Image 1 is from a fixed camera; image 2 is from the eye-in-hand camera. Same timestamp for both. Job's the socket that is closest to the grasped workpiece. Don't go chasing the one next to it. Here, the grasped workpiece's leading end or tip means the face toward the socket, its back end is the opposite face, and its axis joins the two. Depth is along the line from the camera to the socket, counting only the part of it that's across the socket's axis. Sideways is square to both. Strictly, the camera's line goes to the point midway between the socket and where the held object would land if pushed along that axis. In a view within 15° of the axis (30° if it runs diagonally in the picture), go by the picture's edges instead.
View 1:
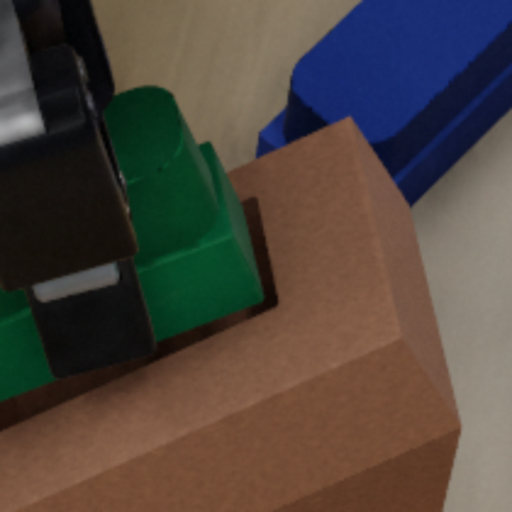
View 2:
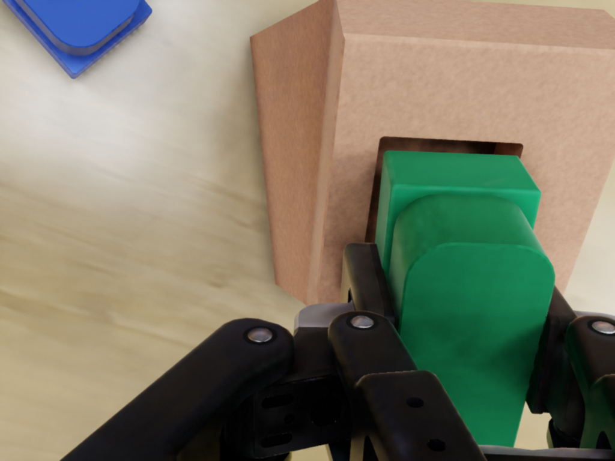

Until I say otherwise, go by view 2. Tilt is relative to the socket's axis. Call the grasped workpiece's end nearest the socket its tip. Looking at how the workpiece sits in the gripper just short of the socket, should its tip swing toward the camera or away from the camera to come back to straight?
Its tip should swing 7° toward the camera.

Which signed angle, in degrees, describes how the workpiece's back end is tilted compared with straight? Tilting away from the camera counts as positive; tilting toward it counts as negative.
-7°

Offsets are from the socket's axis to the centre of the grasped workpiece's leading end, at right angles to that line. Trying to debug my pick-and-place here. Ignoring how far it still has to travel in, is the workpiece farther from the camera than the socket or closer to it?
Farther

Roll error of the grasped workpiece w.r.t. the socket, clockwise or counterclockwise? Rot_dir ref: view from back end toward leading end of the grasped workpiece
Counterclockwise

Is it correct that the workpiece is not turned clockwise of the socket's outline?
Yes

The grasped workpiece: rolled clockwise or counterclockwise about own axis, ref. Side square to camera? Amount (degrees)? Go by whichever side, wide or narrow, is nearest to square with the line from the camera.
20 degrees clockwise
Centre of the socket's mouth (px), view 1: [124, 315]
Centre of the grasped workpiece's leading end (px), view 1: [108, 307]
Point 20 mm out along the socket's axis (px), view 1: [79, 253]
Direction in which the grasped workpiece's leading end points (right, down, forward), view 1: [0.35, 0.69, 0.63]
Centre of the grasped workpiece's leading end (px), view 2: [434, 269]
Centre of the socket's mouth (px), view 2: [428, 253]
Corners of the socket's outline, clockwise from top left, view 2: [380, 136], [524, 143], [466, 347], [349, 343]
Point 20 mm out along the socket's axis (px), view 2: [442, 306]
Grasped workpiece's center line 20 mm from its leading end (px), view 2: [447, 316]
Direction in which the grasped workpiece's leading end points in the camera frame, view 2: [0.01, -0.48, 0.88]
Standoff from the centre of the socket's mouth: 4 mm
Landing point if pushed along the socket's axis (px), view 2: [431, 258]
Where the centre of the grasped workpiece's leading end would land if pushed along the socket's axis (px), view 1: [118, 321]

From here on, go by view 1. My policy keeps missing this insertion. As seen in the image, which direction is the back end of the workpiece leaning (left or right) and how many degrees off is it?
Right, 7 degrees

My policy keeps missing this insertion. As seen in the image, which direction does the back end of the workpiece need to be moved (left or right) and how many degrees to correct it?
Left, 7 degrees

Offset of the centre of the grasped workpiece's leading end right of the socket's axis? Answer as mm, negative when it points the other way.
-2

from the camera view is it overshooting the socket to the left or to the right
to the left
